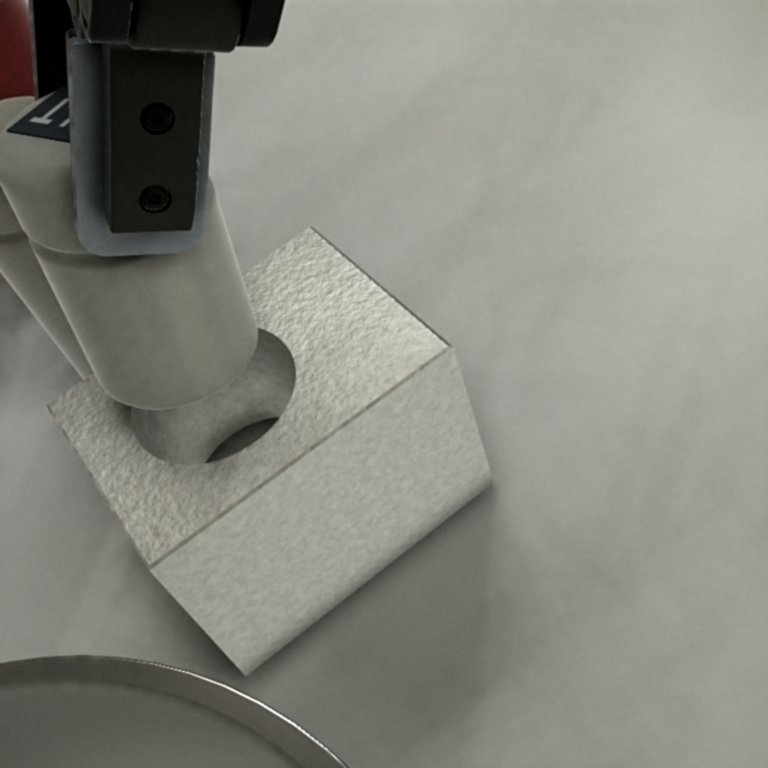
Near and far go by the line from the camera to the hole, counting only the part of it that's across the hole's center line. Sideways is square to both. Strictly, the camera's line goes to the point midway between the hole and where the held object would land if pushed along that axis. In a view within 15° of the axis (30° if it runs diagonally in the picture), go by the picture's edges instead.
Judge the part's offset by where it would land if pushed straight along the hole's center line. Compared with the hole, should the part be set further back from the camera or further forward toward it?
Further forward
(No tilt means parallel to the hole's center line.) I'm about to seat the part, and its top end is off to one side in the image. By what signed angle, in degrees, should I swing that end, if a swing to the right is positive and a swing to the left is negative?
-8.0°
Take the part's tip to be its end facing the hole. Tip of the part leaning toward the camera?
Yes
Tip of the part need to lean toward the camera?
No
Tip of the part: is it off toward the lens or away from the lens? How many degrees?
Toward the lens, 2.0°
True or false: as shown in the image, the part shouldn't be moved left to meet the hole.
True
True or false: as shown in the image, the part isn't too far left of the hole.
False
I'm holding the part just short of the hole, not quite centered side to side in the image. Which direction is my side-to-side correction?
Rightward.
